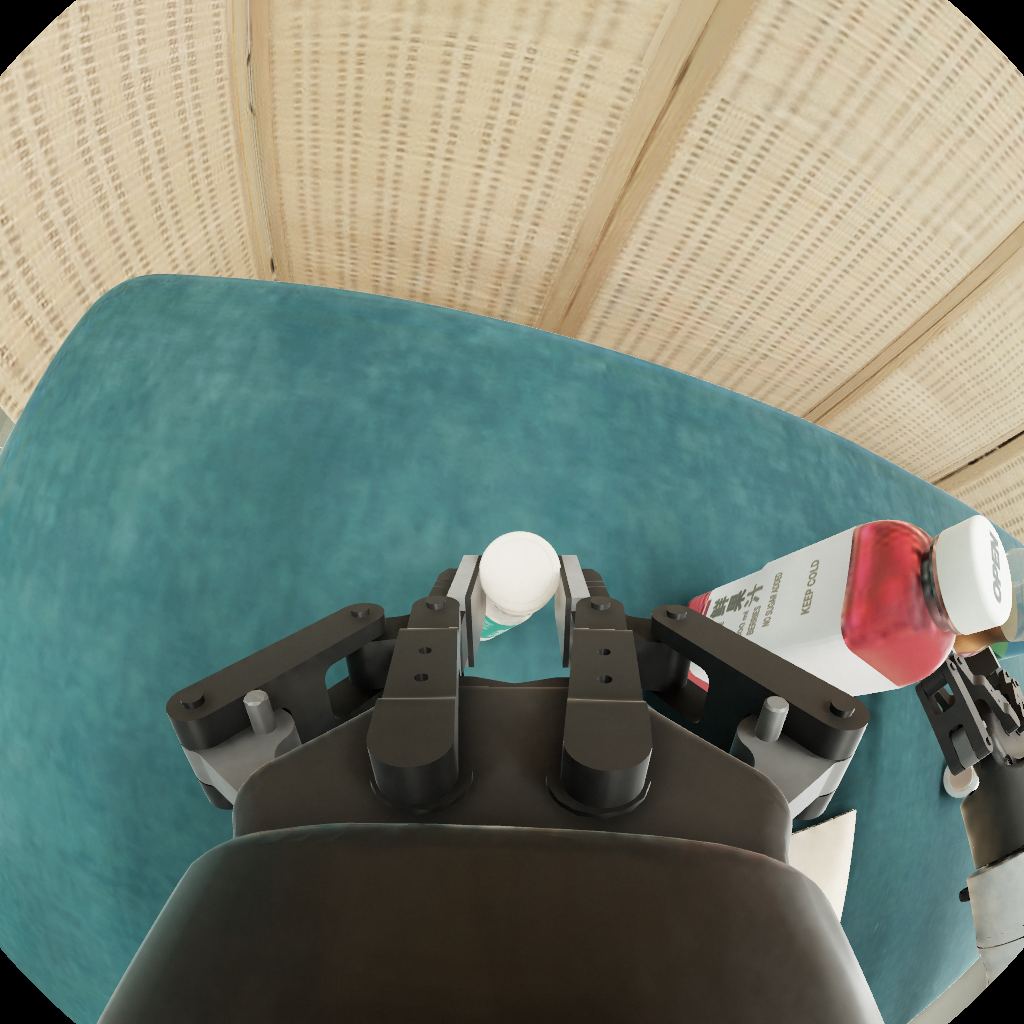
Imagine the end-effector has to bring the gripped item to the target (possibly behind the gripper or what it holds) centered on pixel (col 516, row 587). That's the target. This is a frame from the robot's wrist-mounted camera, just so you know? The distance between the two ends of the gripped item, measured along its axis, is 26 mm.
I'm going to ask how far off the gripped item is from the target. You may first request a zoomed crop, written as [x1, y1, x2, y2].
[460, 520, 590, 650]
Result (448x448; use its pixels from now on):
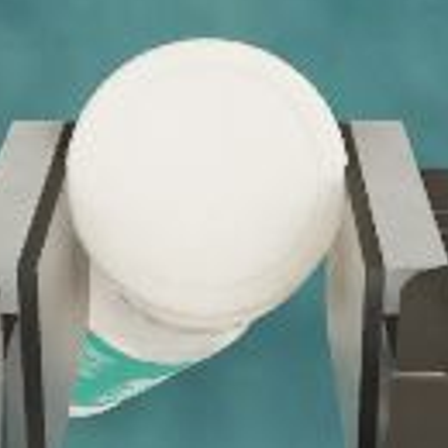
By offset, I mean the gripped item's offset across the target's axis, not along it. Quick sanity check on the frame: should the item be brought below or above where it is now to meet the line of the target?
Below
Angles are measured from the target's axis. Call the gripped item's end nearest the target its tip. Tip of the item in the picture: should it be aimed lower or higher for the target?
lower
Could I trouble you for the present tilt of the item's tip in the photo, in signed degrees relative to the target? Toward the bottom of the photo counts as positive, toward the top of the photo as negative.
-7°
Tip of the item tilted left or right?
Right
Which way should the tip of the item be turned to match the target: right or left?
Left
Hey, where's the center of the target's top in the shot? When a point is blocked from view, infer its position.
[195, 233]
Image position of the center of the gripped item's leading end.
[206, 208]
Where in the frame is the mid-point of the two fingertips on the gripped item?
[207, 240]
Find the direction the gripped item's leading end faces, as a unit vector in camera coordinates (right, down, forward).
[0.02, 0.26, 0.97]
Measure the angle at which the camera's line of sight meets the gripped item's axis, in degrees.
6 deg
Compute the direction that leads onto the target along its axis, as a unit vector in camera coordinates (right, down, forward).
[-0.22, 0.36, 0.91]
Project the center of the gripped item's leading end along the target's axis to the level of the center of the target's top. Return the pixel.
[197, 216]
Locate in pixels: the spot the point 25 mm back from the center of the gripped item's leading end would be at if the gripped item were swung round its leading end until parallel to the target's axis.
[272, 147]
